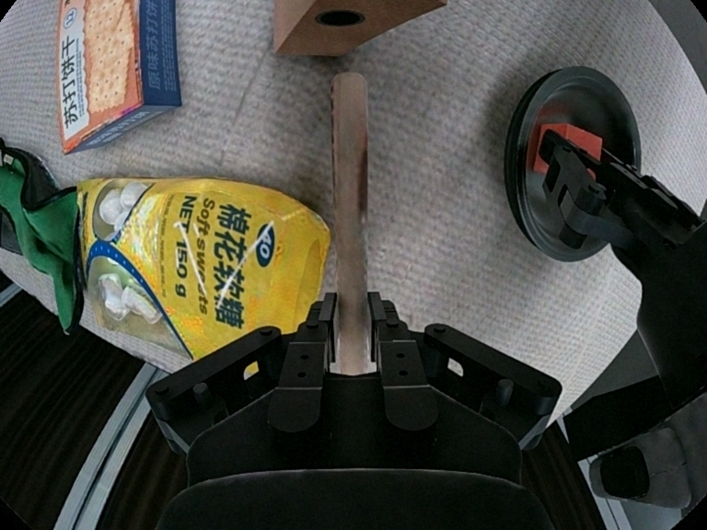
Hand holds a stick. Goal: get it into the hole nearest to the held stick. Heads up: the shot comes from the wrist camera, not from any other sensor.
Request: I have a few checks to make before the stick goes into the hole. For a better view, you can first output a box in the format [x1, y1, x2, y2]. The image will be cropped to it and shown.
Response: [190, 0, 460, 270]
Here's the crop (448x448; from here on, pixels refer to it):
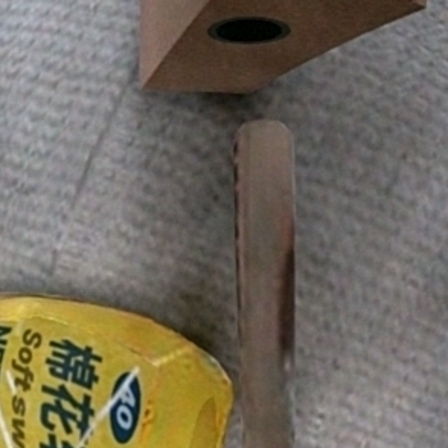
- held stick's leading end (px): (263, 125)
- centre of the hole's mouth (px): (249, 31)
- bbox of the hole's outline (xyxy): [215, 19, 282, 41]
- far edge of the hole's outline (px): (249, 41)
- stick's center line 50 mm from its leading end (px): (265, 298)
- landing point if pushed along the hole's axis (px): (262, 41)
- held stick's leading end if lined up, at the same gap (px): (249, 119)

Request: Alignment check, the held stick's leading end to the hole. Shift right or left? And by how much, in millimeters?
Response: left, 3.6 mm

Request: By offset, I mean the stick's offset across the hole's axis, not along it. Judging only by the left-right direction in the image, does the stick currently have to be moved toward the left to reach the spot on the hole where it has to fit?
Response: Yes

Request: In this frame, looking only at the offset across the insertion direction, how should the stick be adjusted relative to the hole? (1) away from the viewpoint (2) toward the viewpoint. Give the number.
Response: 2

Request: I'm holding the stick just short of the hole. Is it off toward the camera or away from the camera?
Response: It's off away from the camera.

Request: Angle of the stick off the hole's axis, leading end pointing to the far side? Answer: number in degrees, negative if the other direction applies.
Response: 5

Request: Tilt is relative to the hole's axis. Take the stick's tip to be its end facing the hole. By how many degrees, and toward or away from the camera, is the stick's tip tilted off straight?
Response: 5 degrees, away from the camera.

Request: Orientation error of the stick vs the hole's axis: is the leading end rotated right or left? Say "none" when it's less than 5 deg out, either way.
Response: none
